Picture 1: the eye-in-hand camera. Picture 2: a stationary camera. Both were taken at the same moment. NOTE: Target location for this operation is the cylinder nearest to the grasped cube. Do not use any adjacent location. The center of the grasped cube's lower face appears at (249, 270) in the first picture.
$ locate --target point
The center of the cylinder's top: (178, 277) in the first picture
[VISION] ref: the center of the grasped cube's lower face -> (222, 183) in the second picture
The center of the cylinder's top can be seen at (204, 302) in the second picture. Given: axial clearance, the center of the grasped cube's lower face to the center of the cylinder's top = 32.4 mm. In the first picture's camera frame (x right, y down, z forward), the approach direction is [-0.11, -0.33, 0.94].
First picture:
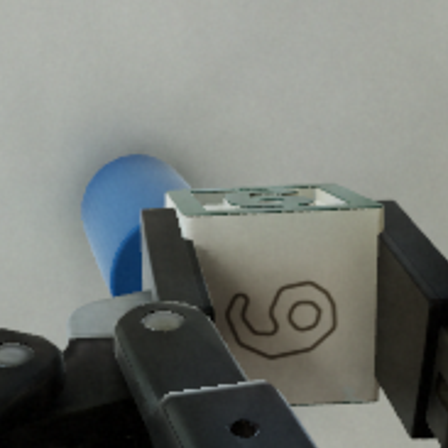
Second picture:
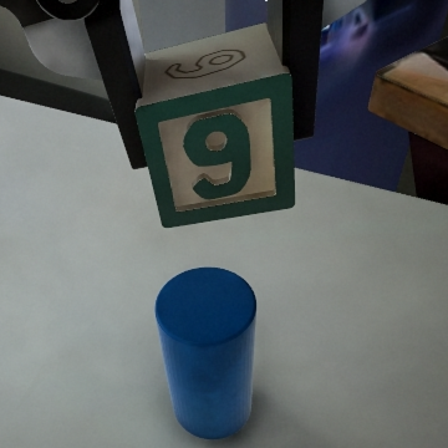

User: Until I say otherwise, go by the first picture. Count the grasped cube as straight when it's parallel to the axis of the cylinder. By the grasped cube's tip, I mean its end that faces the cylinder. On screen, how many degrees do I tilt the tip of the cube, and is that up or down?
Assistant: 6°, up
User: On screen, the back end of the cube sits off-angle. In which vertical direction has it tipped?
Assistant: Up
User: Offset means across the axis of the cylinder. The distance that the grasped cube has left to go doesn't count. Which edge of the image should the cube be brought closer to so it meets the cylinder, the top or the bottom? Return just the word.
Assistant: bottom
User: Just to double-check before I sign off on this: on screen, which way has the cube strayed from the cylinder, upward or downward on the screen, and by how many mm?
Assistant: Upward, 11.8 mm
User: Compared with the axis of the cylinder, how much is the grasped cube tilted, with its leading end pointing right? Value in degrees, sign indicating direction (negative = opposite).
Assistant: 5
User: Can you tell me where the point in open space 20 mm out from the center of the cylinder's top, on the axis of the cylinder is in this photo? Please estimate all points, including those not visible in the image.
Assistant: (198, 310)
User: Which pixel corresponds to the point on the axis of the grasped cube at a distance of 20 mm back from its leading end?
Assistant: (271, 296)
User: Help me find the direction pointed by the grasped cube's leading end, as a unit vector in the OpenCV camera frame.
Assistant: [-0.01, -0.23, 0.97]
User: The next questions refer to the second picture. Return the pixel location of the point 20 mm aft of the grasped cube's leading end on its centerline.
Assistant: (212, 107)
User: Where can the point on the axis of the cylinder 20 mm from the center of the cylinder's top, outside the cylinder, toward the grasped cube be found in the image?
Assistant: (201, 253)
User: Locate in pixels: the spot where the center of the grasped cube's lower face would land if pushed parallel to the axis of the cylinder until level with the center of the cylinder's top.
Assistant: (223, 270)
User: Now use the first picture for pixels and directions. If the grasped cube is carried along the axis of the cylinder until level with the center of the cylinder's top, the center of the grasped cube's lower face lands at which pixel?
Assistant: (208, 222)
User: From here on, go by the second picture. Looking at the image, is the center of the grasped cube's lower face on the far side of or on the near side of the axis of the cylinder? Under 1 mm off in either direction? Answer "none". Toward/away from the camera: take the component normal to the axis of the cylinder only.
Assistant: far side
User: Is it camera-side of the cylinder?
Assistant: No.
